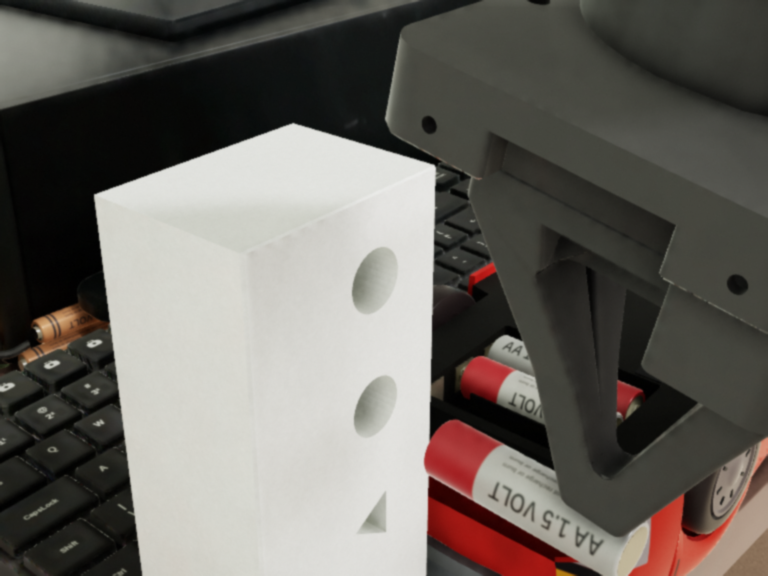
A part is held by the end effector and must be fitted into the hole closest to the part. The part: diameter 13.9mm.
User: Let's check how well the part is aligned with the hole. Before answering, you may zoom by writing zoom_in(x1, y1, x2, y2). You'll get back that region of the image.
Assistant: zoom_in(260, 136, 700, 576)
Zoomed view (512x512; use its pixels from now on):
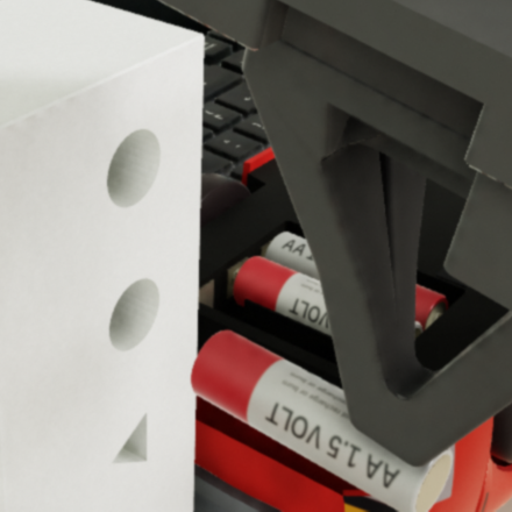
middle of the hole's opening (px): (134, 315)
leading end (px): (206, 358)
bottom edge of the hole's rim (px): (118, 350)
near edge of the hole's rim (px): (115, 305)
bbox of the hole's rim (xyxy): [109, 278, 159, 351]
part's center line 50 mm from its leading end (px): (433, 484)
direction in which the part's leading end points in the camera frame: [-0.76, -0.36, 0.55]
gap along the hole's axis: 20 mm
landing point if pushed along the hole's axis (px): (129, 322)

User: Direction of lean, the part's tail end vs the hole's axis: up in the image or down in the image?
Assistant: down

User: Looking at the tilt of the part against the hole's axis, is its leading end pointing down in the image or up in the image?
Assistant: up

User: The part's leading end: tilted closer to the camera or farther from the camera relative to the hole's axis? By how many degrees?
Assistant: closer, 2 degrees

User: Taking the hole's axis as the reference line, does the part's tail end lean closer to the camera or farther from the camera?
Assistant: farther

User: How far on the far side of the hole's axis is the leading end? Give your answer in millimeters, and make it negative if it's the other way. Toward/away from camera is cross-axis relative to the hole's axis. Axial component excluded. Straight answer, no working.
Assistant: -1

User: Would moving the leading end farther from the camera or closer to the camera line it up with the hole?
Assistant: farther
